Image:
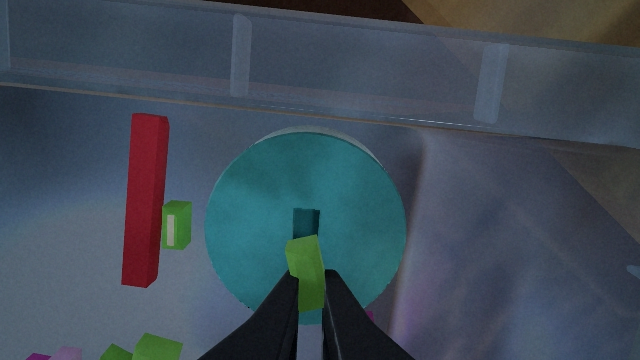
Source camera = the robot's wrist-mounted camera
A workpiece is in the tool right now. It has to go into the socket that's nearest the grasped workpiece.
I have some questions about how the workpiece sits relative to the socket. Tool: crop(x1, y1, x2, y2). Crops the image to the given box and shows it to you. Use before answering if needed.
crop(260, 150, 430, 320)
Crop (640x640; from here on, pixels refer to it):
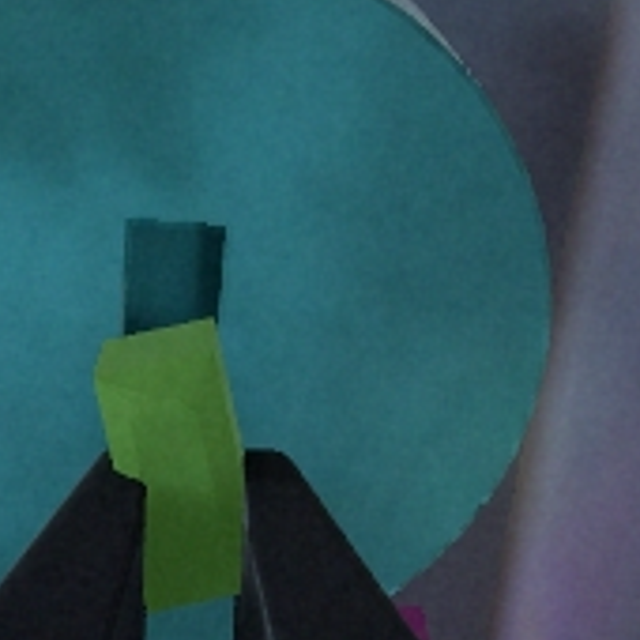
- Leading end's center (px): [183, 439]
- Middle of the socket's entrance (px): [169, 314]
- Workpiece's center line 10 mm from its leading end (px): [180, 485]
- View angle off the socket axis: 19°
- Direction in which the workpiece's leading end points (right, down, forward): [-0.01, -0.10, 0.99]
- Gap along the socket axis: 27 mm
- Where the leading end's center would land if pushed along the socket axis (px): [195, 314]

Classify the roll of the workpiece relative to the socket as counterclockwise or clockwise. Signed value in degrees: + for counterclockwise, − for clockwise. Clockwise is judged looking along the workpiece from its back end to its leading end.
17

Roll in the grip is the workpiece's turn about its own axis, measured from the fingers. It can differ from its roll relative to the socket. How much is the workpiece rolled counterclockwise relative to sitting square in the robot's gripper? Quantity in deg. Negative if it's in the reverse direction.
15
